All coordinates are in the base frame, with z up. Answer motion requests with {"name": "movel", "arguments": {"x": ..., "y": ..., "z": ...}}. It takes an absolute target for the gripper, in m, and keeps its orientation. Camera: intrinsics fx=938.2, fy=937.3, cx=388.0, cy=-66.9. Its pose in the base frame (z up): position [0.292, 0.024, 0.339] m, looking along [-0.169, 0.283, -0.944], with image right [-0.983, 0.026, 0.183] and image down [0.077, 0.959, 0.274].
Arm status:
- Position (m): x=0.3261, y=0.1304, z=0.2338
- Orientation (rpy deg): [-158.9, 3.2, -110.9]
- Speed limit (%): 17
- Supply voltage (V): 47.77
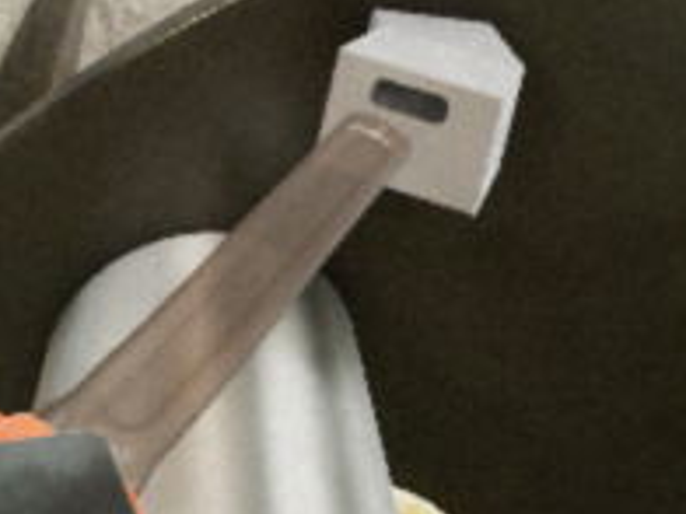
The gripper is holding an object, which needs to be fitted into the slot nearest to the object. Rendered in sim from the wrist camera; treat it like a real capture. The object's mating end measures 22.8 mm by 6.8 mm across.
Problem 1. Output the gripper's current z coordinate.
0.2338
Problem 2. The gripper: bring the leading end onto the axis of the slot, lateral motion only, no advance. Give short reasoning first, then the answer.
Now at x=0.3261, y=0.1304, z=0.2338
Move by x=-0.0072, y=-0.0092, z=0.0010
x: 0.3261 - 0.0072 = 0.3189
y: 0.1304 - 0.0092 = 0.1212
z: 0.2338 + 0.0010 = 0.2348
Answer: {"name": "movel", "arguments": {"x": 0.3189, "y": 0.1212, "z": 0.2348}}
